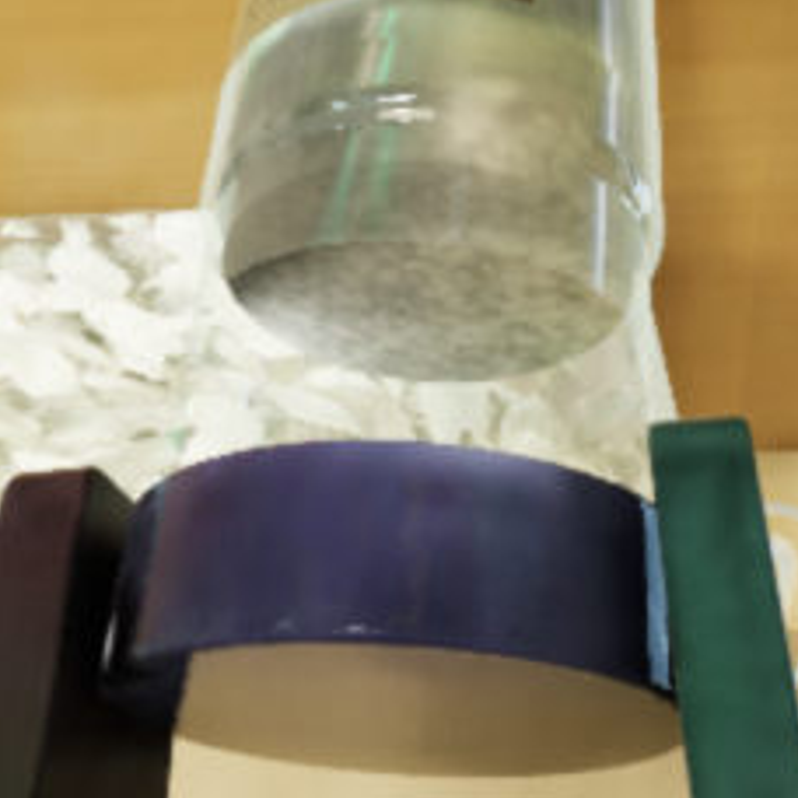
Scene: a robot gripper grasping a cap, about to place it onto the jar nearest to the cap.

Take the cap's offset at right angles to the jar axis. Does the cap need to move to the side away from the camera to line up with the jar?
No

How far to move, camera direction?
3 mm toward the camera.
